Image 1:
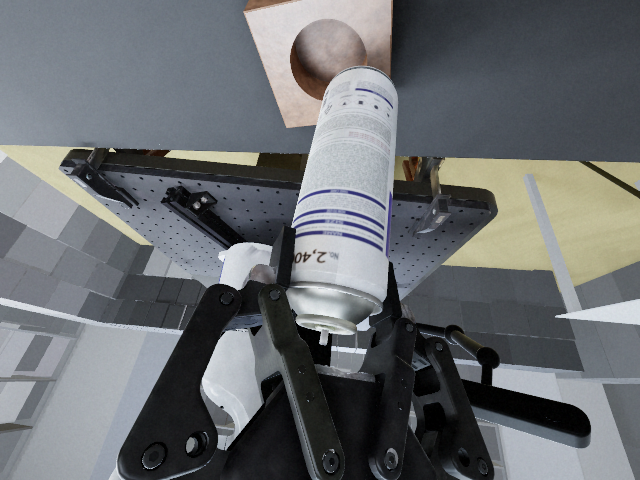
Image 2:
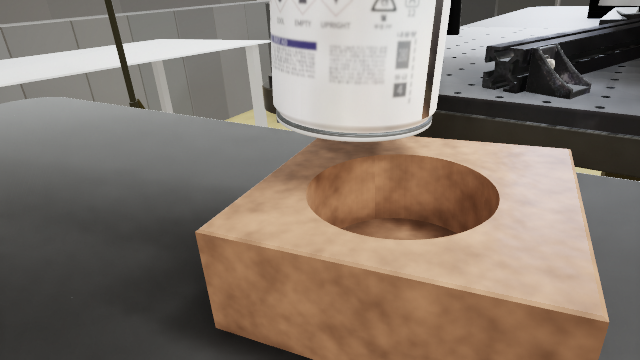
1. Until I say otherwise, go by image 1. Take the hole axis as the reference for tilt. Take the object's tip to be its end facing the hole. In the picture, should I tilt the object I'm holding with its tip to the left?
Yes
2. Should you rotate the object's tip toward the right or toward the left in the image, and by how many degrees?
Toward the left, 4°
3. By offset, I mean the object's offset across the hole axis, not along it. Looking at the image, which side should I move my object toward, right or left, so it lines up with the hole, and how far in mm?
Left, 28.8 mm
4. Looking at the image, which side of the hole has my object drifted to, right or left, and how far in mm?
Right, 28.8 mm
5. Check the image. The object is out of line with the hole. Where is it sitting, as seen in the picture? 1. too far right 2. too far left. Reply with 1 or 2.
1
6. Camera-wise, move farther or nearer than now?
Nearer
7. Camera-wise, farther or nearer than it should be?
Farther
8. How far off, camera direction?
17.7 mm too far from the camera.
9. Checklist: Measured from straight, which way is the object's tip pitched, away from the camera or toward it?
The tip is pitched 2° toward the camera.
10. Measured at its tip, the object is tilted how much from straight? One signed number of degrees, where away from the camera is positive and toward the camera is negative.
-2°
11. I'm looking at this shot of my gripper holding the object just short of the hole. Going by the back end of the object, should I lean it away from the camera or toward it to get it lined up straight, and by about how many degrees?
Toward the camera, 2°
